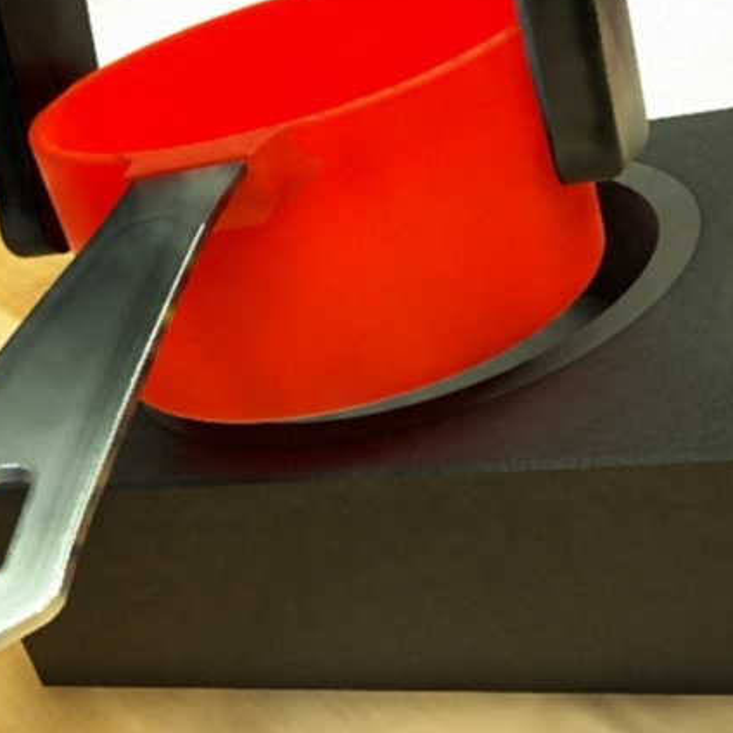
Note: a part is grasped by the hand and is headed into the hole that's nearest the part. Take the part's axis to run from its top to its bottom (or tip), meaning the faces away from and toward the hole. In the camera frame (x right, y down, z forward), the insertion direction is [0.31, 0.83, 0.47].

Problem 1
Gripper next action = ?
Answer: Tilt the part's top 2.4° left and 2.7° to the near side, pivoting on its bottom. Shift the part 6.5 mm right and 16.1 mm to the far side. Then push it straight in.

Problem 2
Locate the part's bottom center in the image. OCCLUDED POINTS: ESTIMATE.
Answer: [361, 311]

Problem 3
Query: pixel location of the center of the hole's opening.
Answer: [408, 287]

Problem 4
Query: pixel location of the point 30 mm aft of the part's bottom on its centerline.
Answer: [293, 75]

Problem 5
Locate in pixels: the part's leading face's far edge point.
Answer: [339, 235]

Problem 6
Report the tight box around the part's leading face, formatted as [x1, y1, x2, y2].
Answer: [128, 210, 605, 430]

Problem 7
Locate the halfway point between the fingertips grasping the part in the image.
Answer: [329, 244]

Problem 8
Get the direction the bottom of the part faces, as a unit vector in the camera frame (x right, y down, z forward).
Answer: [0.28, 0.86, 0.43]

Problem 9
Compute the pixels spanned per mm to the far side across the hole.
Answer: 3.1

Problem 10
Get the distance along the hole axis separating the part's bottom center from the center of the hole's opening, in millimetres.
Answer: 5.9 mm

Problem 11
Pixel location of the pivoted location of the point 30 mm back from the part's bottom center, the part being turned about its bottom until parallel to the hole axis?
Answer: [284, 81]

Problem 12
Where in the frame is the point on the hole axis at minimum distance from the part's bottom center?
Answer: [395, 246]

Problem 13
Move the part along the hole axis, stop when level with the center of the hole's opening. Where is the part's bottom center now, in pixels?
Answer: [376, 353]

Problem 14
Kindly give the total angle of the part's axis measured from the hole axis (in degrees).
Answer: 3.6°
